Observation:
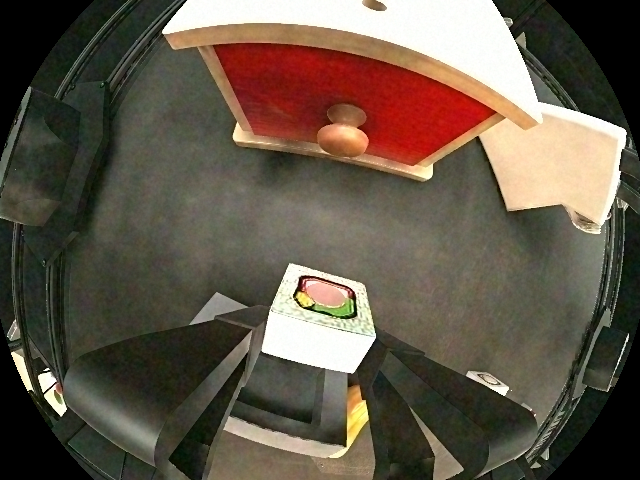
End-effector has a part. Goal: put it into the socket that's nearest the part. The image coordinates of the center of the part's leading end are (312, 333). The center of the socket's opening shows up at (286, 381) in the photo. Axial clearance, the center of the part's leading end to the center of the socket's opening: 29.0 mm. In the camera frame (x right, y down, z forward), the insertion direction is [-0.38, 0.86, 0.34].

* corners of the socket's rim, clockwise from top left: (260, 339), (326, 363), (320, 426), (235, 399)
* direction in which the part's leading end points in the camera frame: [-0.28, 0.90, 0.33]
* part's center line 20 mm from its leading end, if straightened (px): (330, 300)
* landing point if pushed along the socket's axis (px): (291, 368)
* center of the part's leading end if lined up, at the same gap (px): (307, 347)
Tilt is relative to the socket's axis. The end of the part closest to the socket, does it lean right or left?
It leans right.
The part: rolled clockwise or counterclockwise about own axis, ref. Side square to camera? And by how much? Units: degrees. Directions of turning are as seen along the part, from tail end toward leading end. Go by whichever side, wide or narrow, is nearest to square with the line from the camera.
counterclockwise, 9°
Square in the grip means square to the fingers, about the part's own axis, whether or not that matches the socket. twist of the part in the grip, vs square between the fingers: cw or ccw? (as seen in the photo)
cw
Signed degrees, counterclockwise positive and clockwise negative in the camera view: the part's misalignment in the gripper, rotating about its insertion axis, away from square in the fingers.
-2°
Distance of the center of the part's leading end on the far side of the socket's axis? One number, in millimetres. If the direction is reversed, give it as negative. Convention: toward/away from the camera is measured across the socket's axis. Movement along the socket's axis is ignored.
9.2
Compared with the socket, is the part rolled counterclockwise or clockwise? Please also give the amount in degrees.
counterclockwise, 1°
